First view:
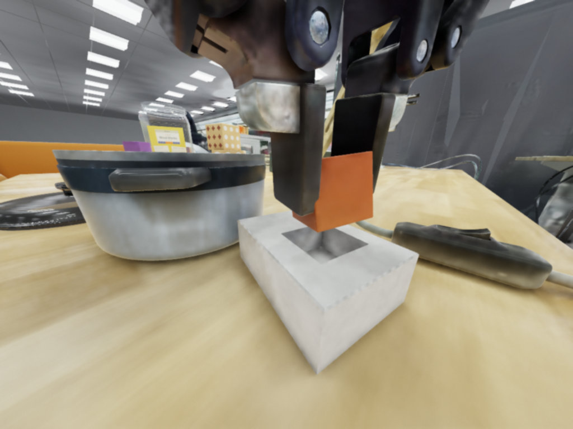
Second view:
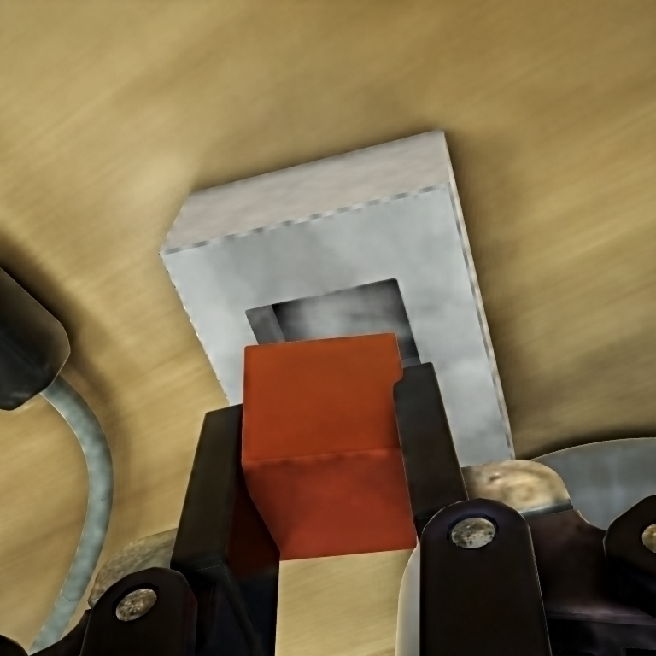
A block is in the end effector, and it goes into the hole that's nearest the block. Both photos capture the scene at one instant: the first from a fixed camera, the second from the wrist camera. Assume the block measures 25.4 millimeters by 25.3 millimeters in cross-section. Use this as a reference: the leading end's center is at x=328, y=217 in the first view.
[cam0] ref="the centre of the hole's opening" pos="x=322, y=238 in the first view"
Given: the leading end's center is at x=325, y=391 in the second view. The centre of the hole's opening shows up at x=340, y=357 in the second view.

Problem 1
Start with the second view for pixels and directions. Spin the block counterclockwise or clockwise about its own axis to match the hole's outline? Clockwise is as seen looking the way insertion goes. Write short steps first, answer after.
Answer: Across its leading end, its midline runs from x=253, y=397 to x=396, y=384
Matched to the hole, that would run from x=257, y=408 to x=394, y=373
So it's rolled about 13° clockwise
Final answer: counterclockwise
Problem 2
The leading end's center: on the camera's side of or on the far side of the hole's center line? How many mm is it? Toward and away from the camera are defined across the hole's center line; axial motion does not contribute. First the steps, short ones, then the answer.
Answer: The second view: leading end at x=325, y=391, hole at x=340, y=357
The first view: leading end at x=328, y=217, hole at x=322, y=238
Let g be the gap along the axis, d the offset away from the second view's camera, and s the offset to the right in the second view
s ≈ -2.1 mm
In the second view it looks 6.3 mm out along the axis: 0.6 g + 0.8 d + 0.01 s = 6.3
In the first view it looks 9.6 mm out along the axis: 0.89 g + 0.41 d - 0.18 s = 9.6
Solving: g = 10.3 mm, d = 0.2 mm
Final answer: 0.2 mm to the far side
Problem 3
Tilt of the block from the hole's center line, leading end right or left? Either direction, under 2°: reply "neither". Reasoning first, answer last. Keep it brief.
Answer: Leading end at x=325, y=391
20 mm back along its center line: x=332, y=481
If it were straight, that would be at x=314, y=472
The difference has a component of 18.9 px right
At about 6.4 px/mm, that's 18.9 / 6.4 = 3.0 mm
Its rear end leans asin(3.0 / 20) = 9° that way, so its leading end points left
Final answer: left
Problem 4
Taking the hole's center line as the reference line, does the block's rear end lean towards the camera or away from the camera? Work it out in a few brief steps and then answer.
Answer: If it were straight, the block would be seen about 39° from end-on
It's seen about 45° from end-on
Its rear end leans 45 - 39 = 6° away from the camera, so its leading end points towards the camera
Final answer: away
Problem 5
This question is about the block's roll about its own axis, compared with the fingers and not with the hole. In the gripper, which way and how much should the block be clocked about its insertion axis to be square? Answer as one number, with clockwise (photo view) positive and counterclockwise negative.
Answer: -11°
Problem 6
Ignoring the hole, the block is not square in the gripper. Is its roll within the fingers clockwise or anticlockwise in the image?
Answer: Clockwise
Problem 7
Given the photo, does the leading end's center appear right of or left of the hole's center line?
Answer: left
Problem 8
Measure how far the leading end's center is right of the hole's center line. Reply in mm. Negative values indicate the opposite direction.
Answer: -2.1
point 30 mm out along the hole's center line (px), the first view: x=329, y=172
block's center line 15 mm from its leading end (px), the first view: x=326, y=184
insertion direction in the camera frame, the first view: [-0.02, 0.94, 0.33]
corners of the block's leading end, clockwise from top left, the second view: x=243, y=344, x=395, y=330, x=396, y=432, x=262, y=445
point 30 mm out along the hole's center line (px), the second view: x=328, y=471
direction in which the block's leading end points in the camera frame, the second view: [-0.06, -0.65, 0.76]
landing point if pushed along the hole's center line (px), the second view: x=329, y=357
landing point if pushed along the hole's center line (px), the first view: x=326, y=237
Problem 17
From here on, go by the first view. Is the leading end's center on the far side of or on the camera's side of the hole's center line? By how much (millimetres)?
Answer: 1.2 mm to the far side
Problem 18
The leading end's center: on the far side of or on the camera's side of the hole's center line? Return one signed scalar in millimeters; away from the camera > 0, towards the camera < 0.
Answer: +1.2
